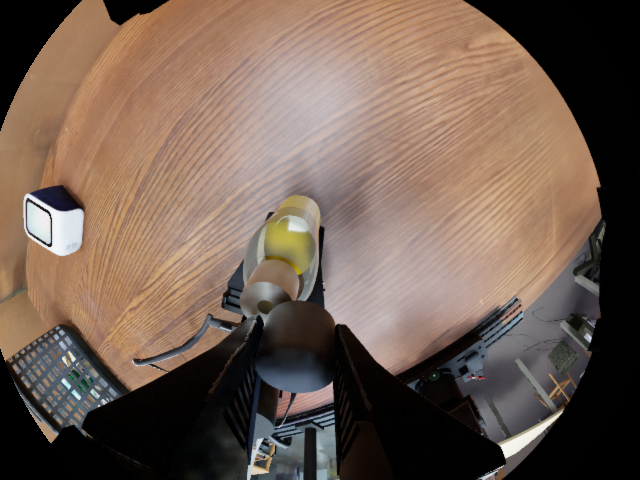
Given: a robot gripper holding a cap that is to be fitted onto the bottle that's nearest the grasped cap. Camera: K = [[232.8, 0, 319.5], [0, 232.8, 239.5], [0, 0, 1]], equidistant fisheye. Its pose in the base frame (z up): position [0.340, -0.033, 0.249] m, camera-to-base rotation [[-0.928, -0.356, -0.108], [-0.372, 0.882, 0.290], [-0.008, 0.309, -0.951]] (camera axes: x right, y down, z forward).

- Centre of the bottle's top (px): [265, 307]
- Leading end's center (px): [300, 328]
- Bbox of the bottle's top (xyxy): [239, 282, 293, 329]
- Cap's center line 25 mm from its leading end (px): [295, 371]
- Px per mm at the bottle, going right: 2.1
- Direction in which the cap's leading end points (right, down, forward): [0.01, -0.35, 0.94]
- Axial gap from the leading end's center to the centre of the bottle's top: 4.4 mm
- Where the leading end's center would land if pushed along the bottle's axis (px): [301, 322]
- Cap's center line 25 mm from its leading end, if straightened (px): [295, 369]

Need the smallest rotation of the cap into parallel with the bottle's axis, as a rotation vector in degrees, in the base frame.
[2, 1, 0]

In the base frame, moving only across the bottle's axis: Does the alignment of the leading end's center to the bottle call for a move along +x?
Yes

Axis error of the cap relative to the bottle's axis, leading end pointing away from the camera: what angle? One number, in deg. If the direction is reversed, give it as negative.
-2

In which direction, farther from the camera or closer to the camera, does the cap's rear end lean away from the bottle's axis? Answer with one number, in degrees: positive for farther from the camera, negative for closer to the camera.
2

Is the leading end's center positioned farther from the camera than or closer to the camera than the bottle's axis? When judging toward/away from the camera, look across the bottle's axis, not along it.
Farther

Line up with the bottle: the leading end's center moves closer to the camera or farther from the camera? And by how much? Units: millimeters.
Closer, 3.7 mm

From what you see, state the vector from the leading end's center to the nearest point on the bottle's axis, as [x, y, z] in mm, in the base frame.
[18.1, -1.6, 0.0]

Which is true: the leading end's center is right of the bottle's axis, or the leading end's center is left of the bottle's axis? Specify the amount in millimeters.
Right, 17.8 mm

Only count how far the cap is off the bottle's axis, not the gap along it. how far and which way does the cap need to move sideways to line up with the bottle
17.8 mm left
